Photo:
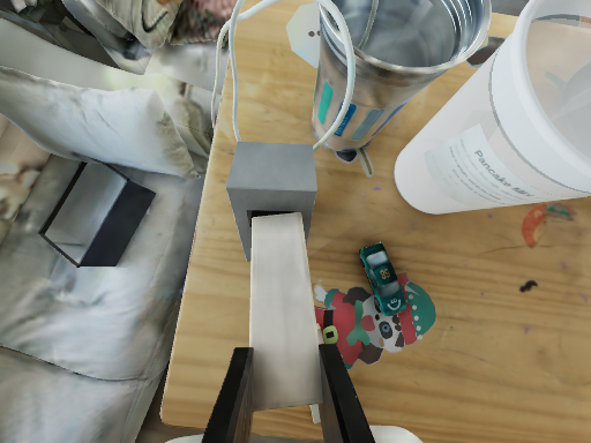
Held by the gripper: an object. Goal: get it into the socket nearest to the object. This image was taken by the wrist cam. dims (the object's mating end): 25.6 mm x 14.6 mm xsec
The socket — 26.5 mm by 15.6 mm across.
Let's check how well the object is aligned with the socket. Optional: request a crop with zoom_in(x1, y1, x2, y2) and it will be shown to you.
zoom_in(160, 153, 450, 443)
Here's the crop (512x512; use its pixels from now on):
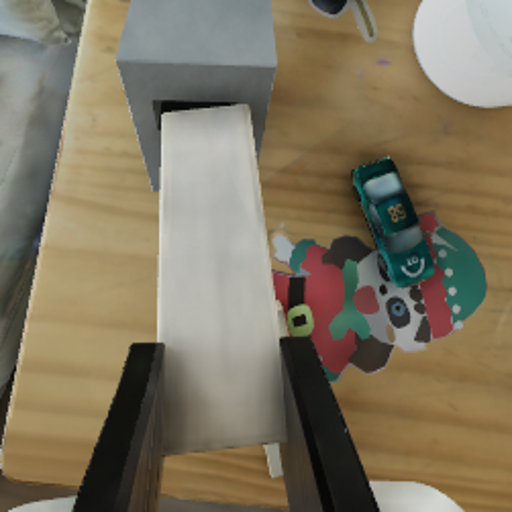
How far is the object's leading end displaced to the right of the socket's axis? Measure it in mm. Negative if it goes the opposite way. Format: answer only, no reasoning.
3.7
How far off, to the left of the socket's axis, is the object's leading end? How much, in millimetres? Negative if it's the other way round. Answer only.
-3.7
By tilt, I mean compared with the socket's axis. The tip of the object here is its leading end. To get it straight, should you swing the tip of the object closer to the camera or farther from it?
farther
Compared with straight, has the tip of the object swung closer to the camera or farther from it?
closer
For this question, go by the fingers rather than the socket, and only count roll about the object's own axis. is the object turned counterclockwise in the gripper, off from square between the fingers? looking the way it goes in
yes
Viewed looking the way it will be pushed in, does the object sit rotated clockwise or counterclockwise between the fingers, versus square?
counterclockwise
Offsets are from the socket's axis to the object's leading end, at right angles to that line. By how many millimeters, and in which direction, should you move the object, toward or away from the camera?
3.1 mm away from the camera
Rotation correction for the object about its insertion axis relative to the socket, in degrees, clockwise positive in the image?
+6
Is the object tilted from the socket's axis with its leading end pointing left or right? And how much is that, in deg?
left, 5°
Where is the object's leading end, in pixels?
(208, 120)
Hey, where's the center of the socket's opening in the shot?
(196, 117)
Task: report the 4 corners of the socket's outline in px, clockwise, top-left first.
(151, 100), (239, 102), (236, 132), (157, 130)
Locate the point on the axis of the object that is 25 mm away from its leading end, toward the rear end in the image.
(212, 197)
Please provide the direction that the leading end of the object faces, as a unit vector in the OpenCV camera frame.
[-0.09, -0.83, 0.55]
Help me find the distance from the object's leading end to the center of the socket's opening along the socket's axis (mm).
3.6 mm
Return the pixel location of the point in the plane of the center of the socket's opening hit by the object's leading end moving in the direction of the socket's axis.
(208, 111)
